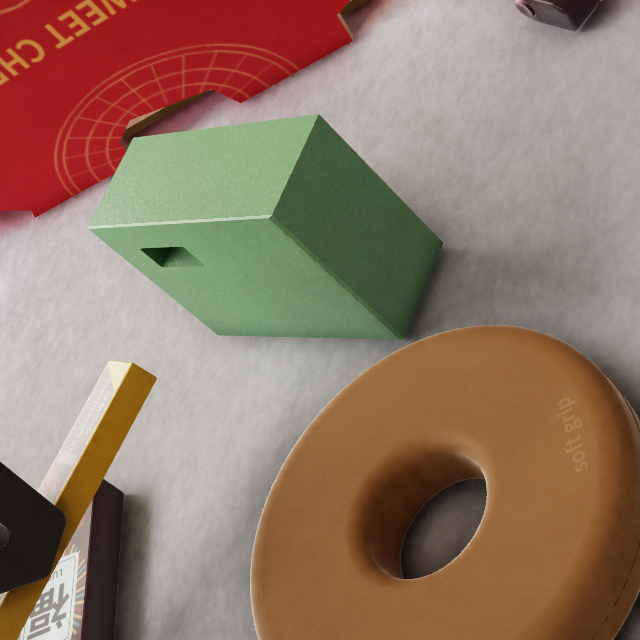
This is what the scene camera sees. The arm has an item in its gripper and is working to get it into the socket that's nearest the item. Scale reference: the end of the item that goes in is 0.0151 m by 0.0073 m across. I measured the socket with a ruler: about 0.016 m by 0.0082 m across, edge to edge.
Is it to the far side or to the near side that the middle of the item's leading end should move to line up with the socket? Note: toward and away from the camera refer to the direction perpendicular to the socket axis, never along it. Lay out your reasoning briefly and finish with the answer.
Leading end at [133, 368], socket at [171, 257]
Gap along the axis ≈ 27.4 mm
Pushed straight in, it lands at [182, 268]
Its miss has a component of 5.3 px to the far side
Scale that way ≈ 1.56 px/mm
Offset = 5.3 / 1.56 = 3.4 mm
So: Near side
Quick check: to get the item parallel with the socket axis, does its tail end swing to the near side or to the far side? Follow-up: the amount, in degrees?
9° to the near side
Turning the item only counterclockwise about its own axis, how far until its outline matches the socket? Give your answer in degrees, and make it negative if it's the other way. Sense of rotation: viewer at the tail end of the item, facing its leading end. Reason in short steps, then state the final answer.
Across its leading end, its midline runs from [120, 360] to [146, 375]
Matched to the socket, that would run from [122, 360] to [144, 375]
So it's rolled about 14° counterclockwise
So: -14
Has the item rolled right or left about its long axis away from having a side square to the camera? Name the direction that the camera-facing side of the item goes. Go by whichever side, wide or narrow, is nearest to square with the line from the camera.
Right
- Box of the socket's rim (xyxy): [138, 246, 205, 267]
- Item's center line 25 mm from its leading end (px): [80, 464]
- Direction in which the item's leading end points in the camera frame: [0.44, -0.87, 0.23]
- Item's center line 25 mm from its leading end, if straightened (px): [86, 464]
